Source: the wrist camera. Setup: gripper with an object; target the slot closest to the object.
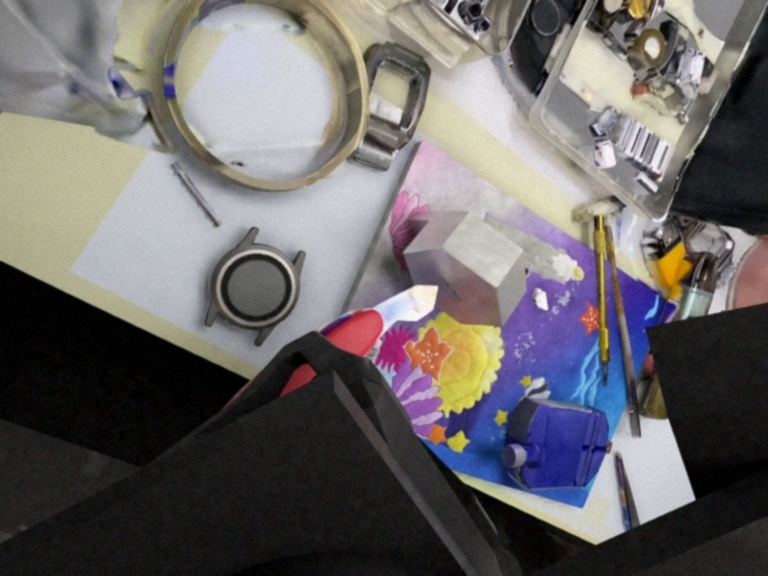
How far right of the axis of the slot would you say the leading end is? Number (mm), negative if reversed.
-5.6
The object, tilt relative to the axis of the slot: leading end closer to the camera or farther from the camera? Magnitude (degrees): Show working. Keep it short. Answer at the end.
If it were straight, the object would be seen about 63° from end-on
It's seen about 62° from end-on
Its rear end leans 63 - 62 = 1° closer to the camera, so its leading end points farther from the camera
So: 1 degree farther
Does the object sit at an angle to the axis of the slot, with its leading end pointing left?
no
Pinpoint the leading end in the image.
(437, 286)
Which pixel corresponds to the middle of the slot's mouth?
(451, 289)
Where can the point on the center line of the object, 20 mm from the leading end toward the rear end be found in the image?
(404, 312)
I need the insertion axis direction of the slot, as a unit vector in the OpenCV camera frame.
[0.59, -0.71, 0.39]
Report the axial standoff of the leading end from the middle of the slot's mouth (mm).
4.0
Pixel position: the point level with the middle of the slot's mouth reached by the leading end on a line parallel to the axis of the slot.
(442, 279)
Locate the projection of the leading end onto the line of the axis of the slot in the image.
(446, 296)
